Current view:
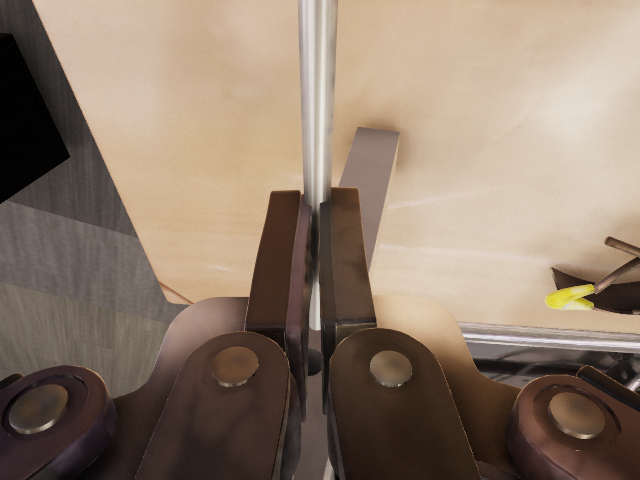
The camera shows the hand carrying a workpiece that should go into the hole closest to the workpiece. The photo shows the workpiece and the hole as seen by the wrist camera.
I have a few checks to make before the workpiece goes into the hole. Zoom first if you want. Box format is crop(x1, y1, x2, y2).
crop(240, 240, 420, 420)
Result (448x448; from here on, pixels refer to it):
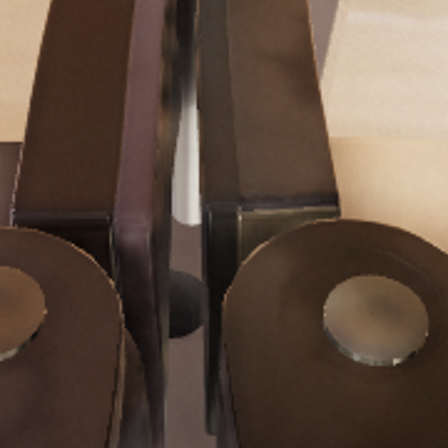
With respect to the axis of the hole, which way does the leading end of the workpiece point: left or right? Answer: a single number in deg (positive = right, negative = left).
-0.6
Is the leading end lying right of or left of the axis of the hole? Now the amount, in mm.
Right, 2.8 mm
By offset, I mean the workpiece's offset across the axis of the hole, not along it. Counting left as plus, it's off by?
-2.8 mm
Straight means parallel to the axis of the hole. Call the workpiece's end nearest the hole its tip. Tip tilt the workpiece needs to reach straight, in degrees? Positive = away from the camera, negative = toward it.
+3.5°
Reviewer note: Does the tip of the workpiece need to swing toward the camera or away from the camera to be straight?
The tip needs to swing 3.5° away from the camera.
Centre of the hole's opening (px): (171,303)
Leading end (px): (192,208)
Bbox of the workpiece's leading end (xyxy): [169, 190, 215, 228]
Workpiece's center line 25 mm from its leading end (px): (185,32)
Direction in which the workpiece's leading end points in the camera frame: [0.02, 0.70, 0.71]
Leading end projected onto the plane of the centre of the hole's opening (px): (197,302)
